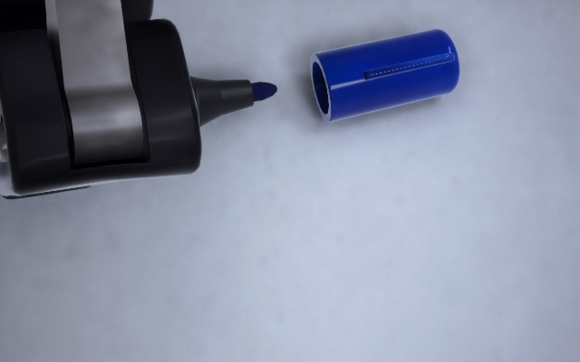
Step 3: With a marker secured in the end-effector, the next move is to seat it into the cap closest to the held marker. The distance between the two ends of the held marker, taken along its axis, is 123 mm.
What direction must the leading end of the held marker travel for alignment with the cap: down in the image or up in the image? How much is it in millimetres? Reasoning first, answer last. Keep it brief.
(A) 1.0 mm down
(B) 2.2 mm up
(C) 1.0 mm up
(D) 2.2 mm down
Leading end at (277, 88), cap at (320, 88)
Gap along the axis ≈ 11.0 mm
Pushed straight in, it lands at (319, 79)
Its miss has a component of 8.9 px up in the image
Scale that way ≈ 4.0 px/mm
Offset = 8.9 / 4.0 = 2.2 mm
Answer: D
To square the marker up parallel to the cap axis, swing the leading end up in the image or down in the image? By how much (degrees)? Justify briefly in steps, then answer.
Leading end at (277, 88)
20 mm back along its center line: (198, 101)
If it were straight, that would be at (198, 105)
The difference has a component of 4.2 px up in the image
At about 4.11 px/mm, that's 4.2 / 4.11 = 1.0 mm
Its rear end leans asin(1.0 / 20) = 3° that way, so its leading end points down in the image
Answer: up, 3 deg
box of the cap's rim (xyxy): [312, 61, 328, 114]
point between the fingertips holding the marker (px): (41, 144)
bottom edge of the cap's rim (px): (326, 114)
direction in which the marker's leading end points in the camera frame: [0.95, -0.18, 0.24]
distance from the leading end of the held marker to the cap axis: 2.4 mm
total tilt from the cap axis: 5 deg
